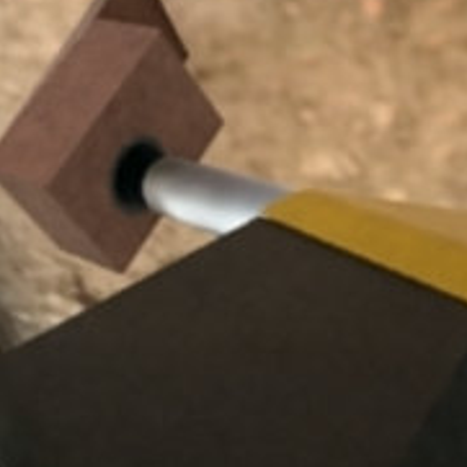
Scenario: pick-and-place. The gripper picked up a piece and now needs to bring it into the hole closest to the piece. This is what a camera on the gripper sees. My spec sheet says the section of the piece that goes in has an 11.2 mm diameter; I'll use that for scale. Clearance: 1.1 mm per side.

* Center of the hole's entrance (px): (139, 175)
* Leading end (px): (169, 185)
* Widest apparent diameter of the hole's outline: 68 px
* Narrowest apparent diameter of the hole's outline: 47 px
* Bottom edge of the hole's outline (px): (129, 208)
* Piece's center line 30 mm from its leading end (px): (244, 210)
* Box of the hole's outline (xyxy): [114, 142, 163, 209]
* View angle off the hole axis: 46°
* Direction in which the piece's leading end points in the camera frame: [-0.36, 0.01, 0.93]

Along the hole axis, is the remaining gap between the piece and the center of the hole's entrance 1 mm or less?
No
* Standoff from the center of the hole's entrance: 10.6 mm
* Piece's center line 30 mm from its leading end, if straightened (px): (292, 223)
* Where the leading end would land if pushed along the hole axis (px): (132, 174)

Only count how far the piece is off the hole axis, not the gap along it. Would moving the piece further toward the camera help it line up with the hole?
No

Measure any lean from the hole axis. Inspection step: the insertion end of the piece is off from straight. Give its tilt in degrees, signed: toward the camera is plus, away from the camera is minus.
-21°

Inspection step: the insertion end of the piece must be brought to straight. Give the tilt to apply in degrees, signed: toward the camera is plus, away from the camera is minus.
21°
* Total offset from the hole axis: 2.1 mm
